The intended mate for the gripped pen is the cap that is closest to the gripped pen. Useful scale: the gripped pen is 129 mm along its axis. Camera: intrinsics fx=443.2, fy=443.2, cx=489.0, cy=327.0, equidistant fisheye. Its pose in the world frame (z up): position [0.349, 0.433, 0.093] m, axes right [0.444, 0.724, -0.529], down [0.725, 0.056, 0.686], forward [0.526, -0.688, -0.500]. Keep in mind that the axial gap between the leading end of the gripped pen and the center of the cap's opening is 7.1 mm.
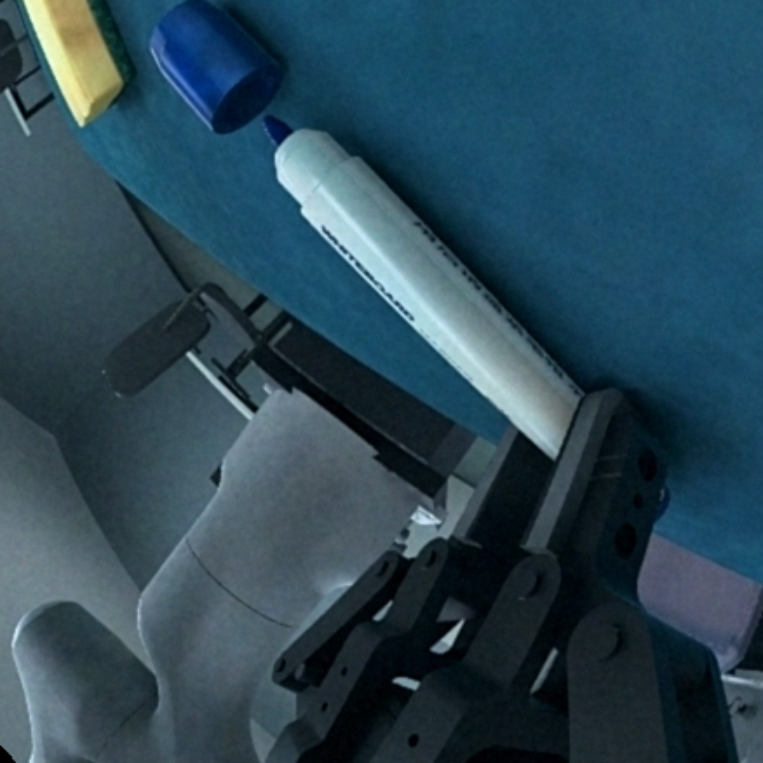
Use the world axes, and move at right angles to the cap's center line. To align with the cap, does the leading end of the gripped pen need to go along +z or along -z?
-z
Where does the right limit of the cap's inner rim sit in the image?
(273, 78)
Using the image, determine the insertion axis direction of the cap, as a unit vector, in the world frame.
[-0.94, -0.33, 0.01]
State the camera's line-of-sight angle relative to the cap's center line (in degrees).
63
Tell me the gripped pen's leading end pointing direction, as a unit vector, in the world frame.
[-0.94, -0.34, 0.01]
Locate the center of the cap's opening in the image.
(248, 101)
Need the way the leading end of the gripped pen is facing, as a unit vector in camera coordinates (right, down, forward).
[-0.67, -0.69, -0.26]
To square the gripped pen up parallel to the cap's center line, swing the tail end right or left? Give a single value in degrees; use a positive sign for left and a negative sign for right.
0
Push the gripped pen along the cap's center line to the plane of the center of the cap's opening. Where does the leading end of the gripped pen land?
(246, 97)
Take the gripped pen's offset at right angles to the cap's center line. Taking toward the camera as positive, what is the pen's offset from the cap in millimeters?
2.3 mm
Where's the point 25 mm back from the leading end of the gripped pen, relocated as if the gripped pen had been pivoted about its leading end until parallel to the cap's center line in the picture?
(346, 202)
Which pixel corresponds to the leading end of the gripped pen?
(266, 118)
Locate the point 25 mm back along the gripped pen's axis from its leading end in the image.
(346, 202)
